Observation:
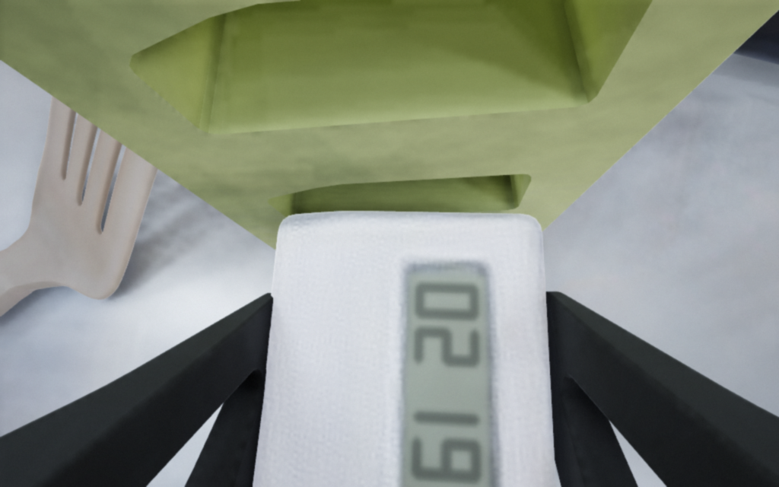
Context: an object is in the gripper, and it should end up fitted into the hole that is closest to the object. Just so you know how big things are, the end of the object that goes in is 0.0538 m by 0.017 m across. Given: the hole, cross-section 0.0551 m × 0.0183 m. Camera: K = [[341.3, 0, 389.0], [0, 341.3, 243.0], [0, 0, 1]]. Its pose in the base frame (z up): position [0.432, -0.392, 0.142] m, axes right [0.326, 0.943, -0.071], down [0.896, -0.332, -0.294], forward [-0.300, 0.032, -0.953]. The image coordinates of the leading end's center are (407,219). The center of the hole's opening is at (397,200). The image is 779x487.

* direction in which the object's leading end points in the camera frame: [0.04, -0.98, 0.20]
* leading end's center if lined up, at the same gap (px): (398,219)

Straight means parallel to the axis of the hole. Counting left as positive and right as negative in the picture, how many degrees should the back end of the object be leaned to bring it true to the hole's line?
-4°

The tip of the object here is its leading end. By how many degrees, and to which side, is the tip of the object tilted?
4° to the right

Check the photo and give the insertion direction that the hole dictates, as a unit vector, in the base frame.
[-0.95, 0.30, 0.00]

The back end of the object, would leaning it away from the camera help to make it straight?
No

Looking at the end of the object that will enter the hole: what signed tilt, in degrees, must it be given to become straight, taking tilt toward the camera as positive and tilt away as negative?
-6°

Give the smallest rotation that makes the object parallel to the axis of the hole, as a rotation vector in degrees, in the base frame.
[-2, -5, 4]

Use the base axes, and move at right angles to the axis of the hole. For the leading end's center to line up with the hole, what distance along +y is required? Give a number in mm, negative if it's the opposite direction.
-2

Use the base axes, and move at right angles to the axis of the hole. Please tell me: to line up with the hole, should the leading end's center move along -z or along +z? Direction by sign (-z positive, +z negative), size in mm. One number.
-1

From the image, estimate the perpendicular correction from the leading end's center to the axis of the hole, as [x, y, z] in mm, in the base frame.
[-0.5, -1.8, 0.5]
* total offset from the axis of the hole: 2 mm
